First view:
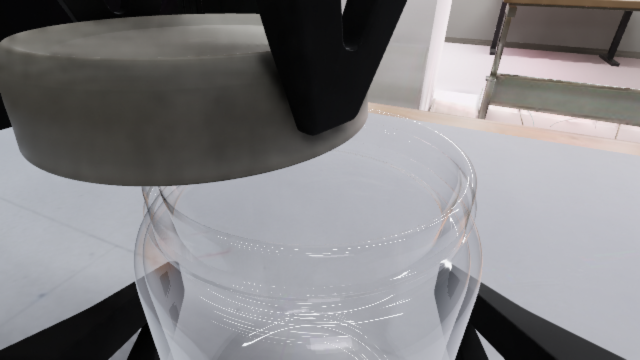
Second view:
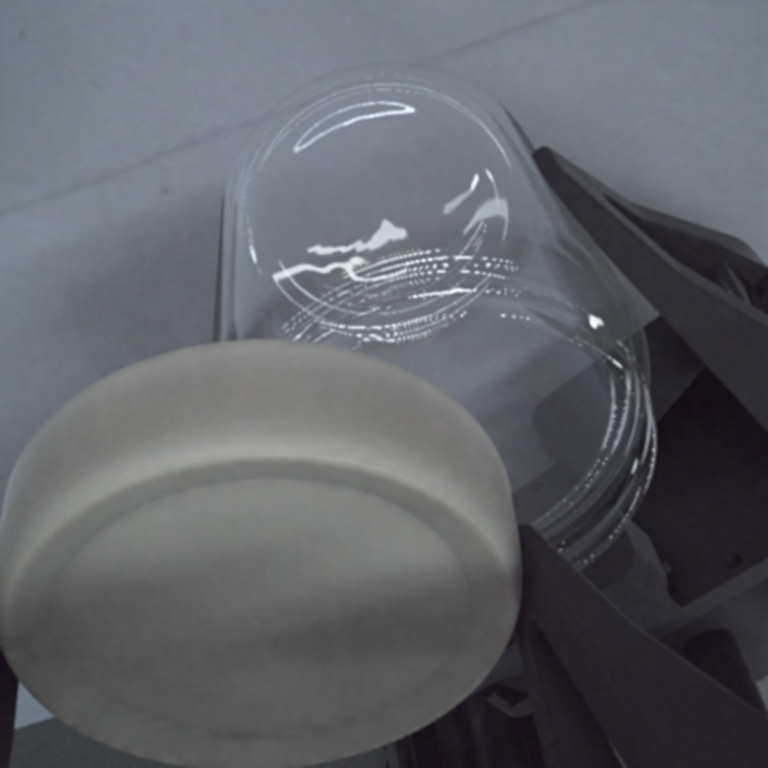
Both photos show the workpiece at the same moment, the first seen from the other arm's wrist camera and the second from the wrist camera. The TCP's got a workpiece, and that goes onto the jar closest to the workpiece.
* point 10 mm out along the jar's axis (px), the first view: (312, 106)
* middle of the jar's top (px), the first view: (311, 148)
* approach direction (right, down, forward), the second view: [-0.12, -0.61, 0.79]
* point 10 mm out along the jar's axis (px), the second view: (463, 533)

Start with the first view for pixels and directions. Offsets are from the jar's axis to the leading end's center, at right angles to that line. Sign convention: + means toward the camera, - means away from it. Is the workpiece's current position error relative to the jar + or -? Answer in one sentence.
The error is -.

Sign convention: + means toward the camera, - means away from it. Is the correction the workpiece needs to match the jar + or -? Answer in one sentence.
The correction is +.
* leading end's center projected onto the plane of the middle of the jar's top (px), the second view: (266, 526)
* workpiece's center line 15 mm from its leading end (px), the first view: (202, 49)

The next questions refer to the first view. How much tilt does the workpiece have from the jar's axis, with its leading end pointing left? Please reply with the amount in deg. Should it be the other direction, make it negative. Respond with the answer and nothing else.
-1

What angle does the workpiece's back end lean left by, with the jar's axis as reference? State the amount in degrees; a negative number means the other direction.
+1
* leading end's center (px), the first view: (211, 107)
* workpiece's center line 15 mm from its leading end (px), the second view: (267, 612)
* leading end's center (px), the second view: (266, 540)
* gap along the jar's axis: 3.2 mm
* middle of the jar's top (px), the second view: (452, 490)
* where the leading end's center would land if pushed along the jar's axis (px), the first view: (213, 118)

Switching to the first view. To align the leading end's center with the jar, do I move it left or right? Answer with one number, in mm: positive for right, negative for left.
+23.9
